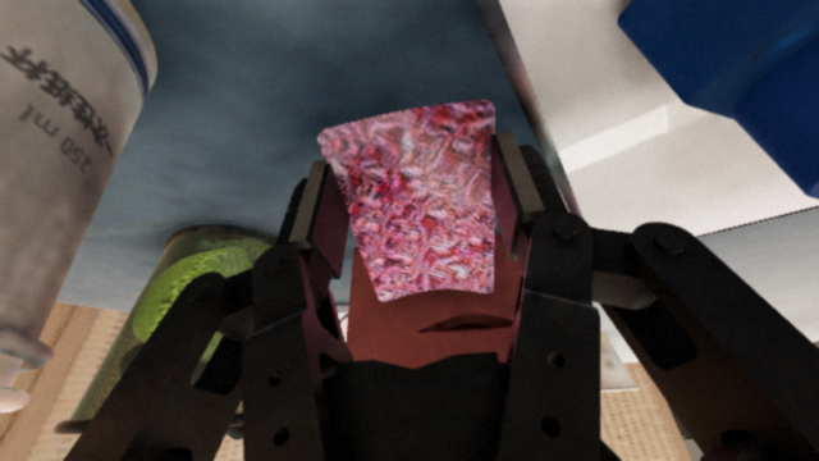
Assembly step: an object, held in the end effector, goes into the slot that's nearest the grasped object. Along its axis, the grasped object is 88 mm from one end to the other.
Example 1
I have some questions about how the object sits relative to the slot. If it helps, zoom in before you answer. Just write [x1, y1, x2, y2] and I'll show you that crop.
[300, 90, 600, 390]
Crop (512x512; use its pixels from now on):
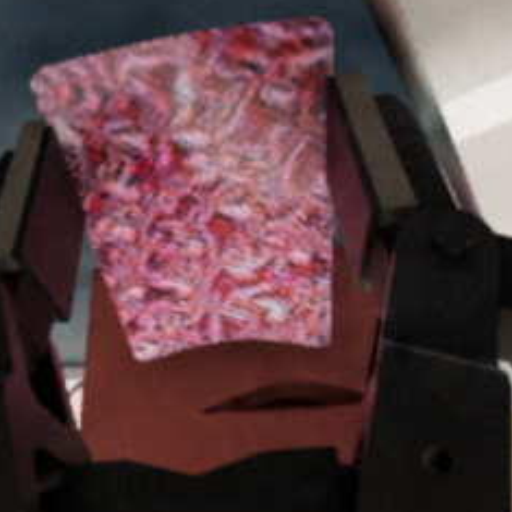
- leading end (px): [231, 347]
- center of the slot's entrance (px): [290, 394]
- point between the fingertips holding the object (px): [194, 142]
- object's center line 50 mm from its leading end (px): [205, 208]
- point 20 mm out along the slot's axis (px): [293, 377]
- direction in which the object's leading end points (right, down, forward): [0.17, 0.77, 0.61]
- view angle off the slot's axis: 14°
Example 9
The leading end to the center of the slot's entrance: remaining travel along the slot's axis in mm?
Unclear when looking along the axis: probably 21 to 39 mm. A look from the side would settle it.
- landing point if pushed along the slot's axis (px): [236, 373]
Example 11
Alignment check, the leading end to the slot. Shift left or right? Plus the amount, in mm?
right, 17 mm
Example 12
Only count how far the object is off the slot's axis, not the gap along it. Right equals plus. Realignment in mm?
17 mm
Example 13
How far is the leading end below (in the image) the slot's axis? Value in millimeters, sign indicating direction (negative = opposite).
-7
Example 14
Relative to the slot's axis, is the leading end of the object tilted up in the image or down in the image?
down
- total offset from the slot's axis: 19 mm
